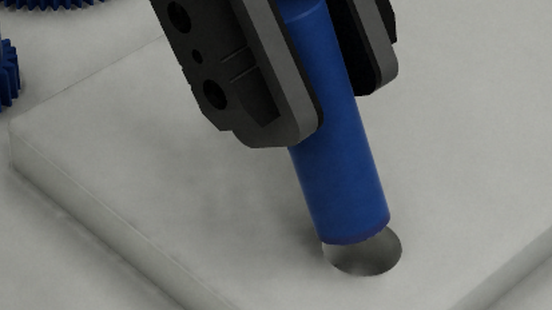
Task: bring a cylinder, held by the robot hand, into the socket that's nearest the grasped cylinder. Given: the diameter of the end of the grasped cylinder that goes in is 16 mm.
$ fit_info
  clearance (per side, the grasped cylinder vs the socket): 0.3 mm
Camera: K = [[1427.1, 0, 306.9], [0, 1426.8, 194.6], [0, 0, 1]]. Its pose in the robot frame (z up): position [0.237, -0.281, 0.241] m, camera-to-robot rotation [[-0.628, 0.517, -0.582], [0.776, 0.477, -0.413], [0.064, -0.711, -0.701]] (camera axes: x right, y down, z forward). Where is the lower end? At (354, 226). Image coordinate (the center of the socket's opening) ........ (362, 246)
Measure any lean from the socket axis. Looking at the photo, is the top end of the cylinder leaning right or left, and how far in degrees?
Left, 22°
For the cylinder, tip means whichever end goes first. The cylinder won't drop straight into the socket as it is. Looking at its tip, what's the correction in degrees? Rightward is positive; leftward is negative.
-22°
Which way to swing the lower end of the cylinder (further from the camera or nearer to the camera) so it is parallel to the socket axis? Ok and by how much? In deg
Further, 16°
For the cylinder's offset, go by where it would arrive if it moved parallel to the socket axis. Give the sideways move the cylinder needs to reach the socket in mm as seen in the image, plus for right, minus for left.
+2 mm
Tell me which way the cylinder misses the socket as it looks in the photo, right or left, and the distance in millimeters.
Left, 2 millimeters
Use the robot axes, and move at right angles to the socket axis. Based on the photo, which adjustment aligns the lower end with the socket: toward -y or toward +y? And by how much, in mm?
+y, 1 mm
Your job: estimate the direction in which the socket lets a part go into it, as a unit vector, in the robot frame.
[0.00, 0.00, -1.00]
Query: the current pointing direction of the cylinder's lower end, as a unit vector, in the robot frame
[0.01, 0.45, -0.89]
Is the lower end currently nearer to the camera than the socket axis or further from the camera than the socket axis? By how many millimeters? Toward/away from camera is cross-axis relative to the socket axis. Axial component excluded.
Nearer, 2 mm
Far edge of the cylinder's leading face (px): (360, 207)
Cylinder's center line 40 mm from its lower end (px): (299, 53)
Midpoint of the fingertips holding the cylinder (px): (307, 79)
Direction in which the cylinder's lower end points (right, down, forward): [0.28, 0.86, 0.43]
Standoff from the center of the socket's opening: 8 mm
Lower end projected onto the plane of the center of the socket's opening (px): (350, 252)
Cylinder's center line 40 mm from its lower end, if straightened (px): (372, 78)
